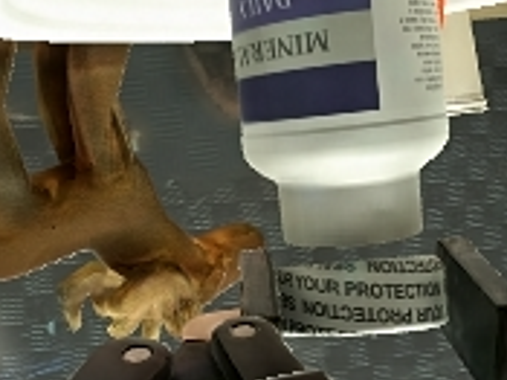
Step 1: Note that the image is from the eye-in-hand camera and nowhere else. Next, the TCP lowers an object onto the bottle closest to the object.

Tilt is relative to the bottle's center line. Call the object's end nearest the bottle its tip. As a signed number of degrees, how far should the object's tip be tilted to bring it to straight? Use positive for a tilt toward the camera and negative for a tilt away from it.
+13°
